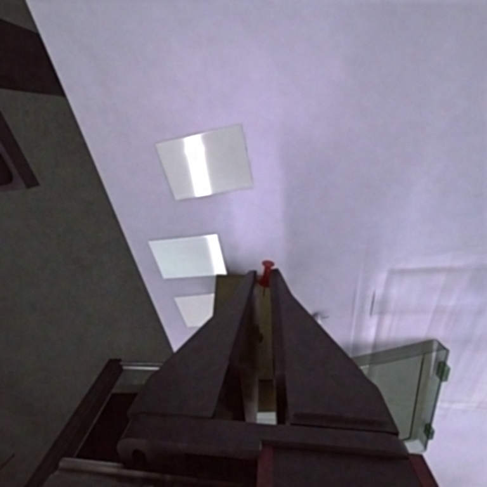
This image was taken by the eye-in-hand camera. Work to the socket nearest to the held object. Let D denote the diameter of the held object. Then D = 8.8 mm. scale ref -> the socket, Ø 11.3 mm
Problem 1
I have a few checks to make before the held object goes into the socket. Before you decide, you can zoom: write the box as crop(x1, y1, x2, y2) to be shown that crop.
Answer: crop(160, 240, 300, 380)
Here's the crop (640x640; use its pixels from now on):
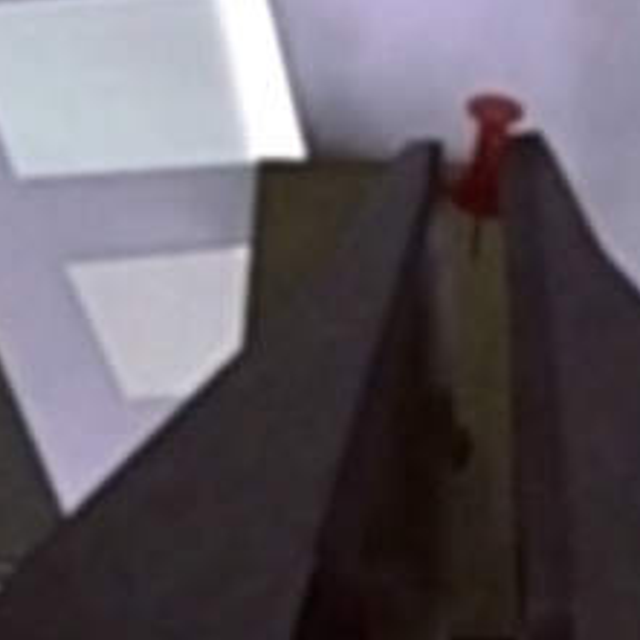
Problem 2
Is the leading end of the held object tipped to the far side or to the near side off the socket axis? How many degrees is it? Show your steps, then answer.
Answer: Leading end at (473, 263)
20 mm back along its center line: (493, 122)
If it were straight, that would be at (493, 129)
The difference has a component of 8.0 px to the far side
At about 4.82 px/mm, that's 8.0 / 4.82 = 1.7 mm
Its rear end leans asin(1.7 / 20) = 5° that way, so its leading end points to the near side
So: Near side, 5°
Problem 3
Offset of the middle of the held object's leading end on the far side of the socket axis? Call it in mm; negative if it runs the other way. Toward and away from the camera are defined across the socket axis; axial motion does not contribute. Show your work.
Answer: Leading end at (473, 263), socket at (432, 441)
Gap along the axis ≈ 31.0 mm
Pushed straight in, it lands at (448, 435)
Its miss has a component of 9.3 px to the far side
Scale that way ≈ 5.99 px/mm
Offset = 9.3 / 5.99 = 1.6 mm
So: 1.6
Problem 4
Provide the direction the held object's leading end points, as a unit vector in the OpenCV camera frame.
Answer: [-0.08, 0.91, 0.40]
